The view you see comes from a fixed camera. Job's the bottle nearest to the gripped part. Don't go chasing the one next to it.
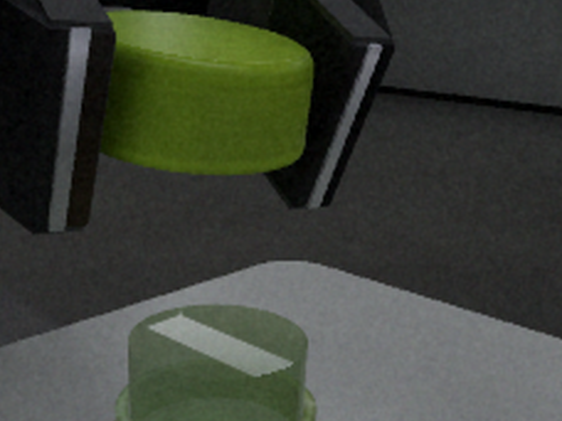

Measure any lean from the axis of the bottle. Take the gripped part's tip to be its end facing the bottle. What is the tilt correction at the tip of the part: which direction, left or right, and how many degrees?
Right, 4°
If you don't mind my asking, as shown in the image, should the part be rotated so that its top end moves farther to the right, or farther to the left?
Its top end should move 4° farther to the left.
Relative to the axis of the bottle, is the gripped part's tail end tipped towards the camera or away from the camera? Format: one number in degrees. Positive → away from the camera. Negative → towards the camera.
-9
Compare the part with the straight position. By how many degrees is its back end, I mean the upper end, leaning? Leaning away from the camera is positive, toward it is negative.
-9°
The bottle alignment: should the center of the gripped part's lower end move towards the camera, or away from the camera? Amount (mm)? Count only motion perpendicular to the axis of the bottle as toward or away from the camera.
away, 0.3 mm
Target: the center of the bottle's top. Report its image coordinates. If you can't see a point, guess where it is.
[219, 337]
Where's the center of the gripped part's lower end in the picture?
[189, 131]
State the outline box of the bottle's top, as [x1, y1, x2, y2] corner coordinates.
[127, 304, 308, 379]
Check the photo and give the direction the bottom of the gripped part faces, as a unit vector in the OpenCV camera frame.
[-0.15, 0.87, 0.46]
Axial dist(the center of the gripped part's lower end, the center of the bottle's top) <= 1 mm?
no
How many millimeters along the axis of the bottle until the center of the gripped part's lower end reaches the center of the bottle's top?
29.3 mm
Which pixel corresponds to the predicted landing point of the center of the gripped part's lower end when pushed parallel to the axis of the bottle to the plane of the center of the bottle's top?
[186, 338]
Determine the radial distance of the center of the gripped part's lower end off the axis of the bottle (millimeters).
4.7 mm
